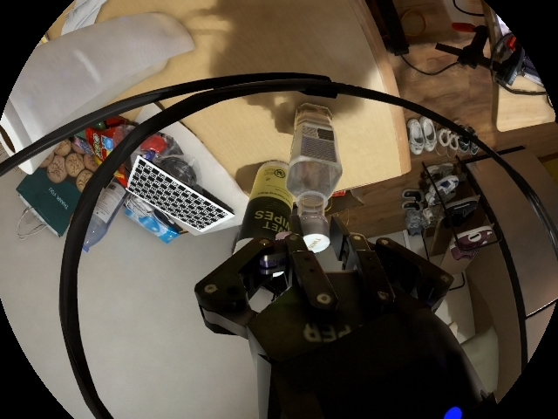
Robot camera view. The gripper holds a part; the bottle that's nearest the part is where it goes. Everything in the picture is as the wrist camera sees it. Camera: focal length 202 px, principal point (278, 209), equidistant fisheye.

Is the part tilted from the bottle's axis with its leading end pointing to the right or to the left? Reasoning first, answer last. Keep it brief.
Leading end at (310, 225)
20 mm back along its center line: (313, 242)
If it were straight, that would be at (309, 243)
The difference has a component of 3.5 px to the right
At about 1.16 px/mm, that's 3.5 / 1.16 = 3.0 mm
Its tail end leans asin(3.0 / 20) = 9° that way, so its leading end points to the left
Answer: Left
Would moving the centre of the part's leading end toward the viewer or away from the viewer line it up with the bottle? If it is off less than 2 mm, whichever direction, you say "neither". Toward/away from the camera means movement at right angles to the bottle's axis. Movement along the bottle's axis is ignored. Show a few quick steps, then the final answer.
Leading end at (310, 225), bottle at (311, 218)
Gap along the axis ≈ 7.7 mm
Pushed straight on, it lands at (311, 218)
Its miss has a component of 0.2 px toward the viewer
Scale that way ≈ 0.64 px/mm
Offset = 0.2 / 0.64 = 0.3 mm
Answer: neither
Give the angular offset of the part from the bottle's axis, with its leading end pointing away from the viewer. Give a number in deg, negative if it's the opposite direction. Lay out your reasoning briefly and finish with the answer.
Leading end at (310, 225)
20 mm back along its center line: (313, 242)
If it were straight, that would be at (309, 243)
The difference has a component of 1.0 px toward the viewer
At about 0.58 px/mm, that's 1.0 / 0.58 = 1.7 mm
Its tail end leans asin(1.7 / 20) = 5° that way, so its leading end points away from the viewer
Answer: 5
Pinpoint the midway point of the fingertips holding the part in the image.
(313, 226)
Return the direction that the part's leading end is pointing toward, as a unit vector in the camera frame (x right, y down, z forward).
[-0.01, -0.71, 0.70]
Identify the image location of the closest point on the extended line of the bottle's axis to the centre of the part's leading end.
(310, 225)
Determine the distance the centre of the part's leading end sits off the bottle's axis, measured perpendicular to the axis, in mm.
0.3 mm
